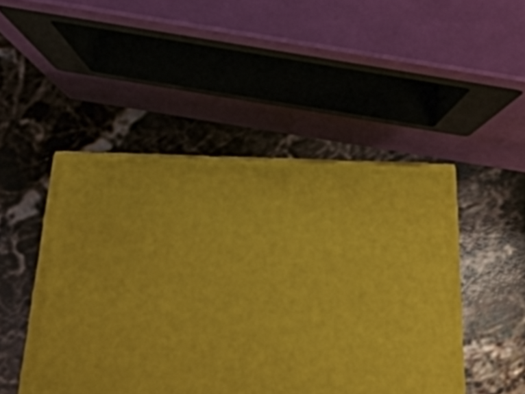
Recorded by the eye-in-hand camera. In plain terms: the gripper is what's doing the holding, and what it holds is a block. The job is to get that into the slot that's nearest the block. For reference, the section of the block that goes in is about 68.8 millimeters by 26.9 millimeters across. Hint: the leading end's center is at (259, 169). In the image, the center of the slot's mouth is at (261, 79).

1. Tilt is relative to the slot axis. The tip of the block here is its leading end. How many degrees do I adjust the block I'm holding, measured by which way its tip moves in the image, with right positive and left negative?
7°

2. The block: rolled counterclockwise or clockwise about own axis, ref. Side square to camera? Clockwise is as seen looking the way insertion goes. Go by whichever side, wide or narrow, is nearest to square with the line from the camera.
counterclockwise

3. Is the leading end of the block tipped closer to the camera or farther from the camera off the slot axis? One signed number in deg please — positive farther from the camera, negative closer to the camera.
1

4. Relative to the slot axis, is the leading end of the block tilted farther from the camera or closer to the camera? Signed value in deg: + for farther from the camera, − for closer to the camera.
1

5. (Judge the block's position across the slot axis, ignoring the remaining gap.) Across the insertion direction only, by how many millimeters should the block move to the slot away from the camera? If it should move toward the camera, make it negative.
-9.2 mm

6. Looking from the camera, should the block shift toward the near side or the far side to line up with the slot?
Near side

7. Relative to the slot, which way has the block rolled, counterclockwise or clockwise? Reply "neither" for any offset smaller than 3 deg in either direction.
neither

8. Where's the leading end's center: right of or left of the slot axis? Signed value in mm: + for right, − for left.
2.5

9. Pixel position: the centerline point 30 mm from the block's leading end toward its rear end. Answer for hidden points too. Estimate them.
(250, 340)

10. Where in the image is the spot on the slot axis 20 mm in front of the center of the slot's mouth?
(241, 188)

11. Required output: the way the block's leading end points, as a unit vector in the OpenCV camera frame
[0.02, -0.95, 0.32]

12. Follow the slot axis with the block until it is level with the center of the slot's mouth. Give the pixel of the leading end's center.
(272, 94)

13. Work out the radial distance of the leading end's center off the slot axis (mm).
9.5 mm

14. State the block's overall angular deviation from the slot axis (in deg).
7 deg
